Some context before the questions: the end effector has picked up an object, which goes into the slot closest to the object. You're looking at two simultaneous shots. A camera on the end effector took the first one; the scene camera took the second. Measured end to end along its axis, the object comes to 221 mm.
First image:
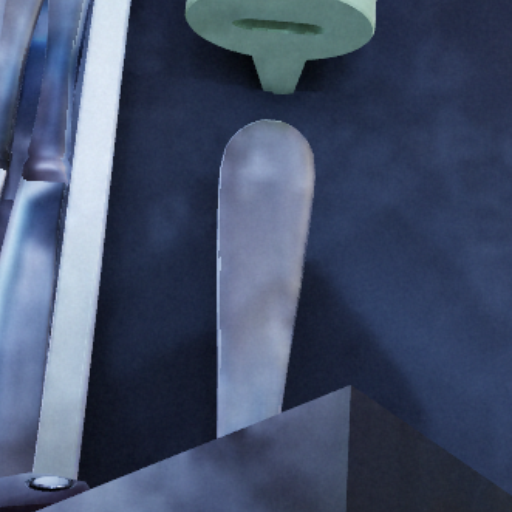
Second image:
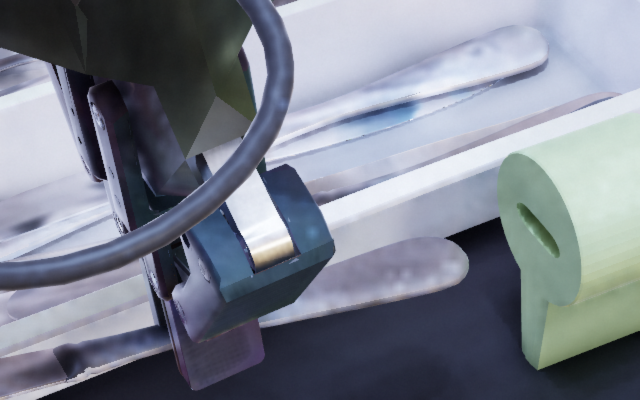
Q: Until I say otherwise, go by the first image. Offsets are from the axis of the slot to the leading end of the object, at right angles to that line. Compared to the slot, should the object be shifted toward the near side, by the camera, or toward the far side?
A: Toward the far side, 1.5 mm.

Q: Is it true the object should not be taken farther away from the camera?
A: No

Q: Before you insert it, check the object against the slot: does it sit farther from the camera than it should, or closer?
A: Closer

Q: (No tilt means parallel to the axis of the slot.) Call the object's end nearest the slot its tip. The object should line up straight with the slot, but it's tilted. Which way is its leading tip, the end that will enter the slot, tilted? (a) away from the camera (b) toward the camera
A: a
